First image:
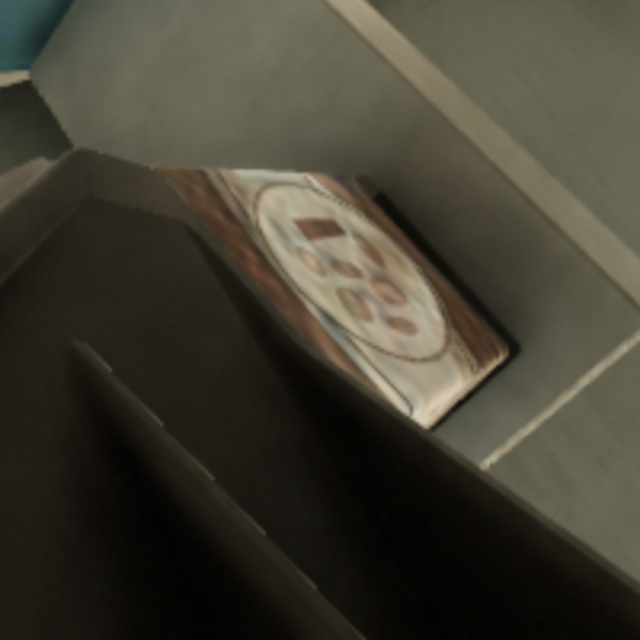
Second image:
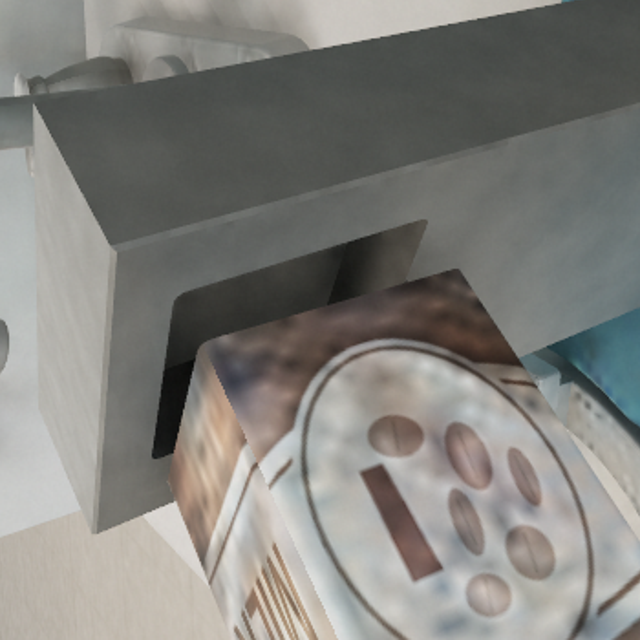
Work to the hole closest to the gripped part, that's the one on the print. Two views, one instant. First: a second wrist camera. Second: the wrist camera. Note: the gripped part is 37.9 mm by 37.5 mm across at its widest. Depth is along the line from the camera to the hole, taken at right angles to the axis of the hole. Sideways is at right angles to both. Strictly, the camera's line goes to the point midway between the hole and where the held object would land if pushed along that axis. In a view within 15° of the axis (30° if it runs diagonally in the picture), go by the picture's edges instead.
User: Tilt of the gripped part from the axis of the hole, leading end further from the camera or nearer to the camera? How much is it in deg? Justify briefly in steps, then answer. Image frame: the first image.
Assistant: If it were straight, the gripped part would be seen about 30° from end-on
It's seen about 26° from end-on
Its back end leans 30 - 26 = 4° nearer to the camera, so its leading end points further from the camera
Final answer: further, 4°
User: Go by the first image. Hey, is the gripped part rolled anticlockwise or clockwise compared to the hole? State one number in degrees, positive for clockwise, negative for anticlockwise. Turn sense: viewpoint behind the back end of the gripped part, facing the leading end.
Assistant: -1
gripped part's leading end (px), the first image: (346, 332)
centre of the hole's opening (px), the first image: (364, 328)
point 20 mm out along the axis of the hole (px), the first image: (302, 345)
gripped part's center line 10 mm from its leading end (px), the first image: (320, 340)
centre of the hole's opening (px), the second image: (286, 343)
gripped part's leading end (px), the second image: (308, 380)
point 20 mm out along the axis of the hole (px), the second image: (359, 459)
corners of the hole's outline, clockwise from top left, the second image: (174, 295), (430, 216), (366, 377), (150, 461)
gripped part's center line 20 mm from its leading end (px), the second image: (376, 511)
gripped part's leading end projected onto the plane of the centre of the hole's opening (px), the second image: (286, 344)
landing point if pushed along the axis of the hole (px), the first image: (365, 326)
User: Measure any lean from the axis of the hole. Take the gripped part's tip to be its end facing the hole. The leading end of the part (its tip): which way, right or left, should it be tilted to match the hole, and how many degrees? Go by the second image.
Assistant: Left, 4°
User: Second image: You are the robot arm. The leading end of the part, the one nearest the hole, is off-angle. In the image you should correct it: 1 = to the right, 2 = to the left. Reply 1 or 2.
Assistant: 2
